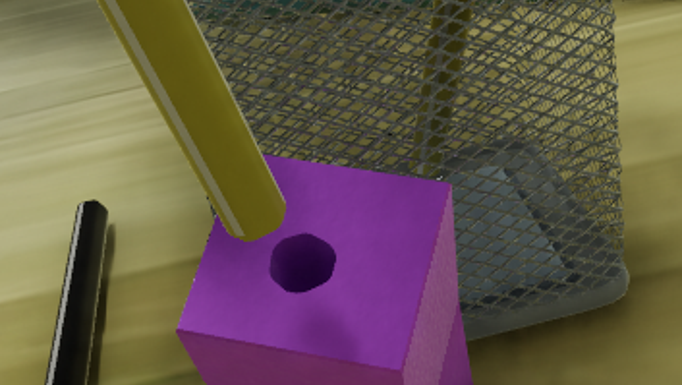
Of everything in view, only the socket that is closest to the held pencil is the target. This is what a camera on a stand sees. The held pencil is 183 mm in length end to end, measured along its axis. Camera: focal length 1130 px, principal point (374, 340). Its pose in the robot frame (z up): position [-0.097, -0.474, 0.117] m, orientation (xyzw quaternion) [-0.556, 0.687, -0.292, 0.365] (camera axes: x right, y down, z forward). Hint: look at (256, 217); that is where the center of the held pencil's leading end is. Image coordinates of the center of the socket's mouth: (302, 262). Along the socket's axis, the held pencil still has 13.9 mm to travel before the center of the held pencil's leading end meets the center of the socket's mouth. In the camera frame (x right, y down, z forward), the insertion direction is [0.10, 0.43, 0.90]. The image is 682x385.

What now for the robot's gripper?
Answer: Swing the held pencil's back end 7° to the right and 16° nearer to the camera, pivoting on its leading end. Move the held pencil 3 mm to the right and 1 mm further from the camera. Then guide it straight in.

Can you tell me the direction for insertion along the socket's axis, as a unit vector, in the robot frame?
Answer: [0.49, 0.00, -0.87]

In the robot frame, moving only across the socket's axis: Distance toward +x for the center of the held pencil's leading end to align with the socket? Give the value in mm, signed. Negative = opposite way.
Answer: +1

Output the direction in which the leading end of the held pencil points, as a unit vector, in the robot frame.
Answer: [0.25, -0.15, -0.96]

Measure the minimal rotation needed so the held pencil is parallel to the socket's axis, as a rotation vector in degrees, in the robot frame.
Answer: [7, -15, 4]

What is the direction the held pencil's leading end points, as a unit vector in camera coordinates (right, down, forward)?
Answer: [0.28, 0.60, 0.75]

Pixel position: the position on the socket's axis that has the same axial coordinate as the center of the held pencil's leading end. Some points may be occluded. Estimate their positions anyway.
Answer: (283, 204)

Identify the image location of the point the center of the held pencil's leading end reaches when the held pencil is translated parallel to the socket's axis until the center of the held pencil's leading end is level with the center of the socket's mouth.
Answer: (277, 274)

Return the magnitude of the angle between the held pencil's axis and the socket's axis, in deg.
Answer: 17
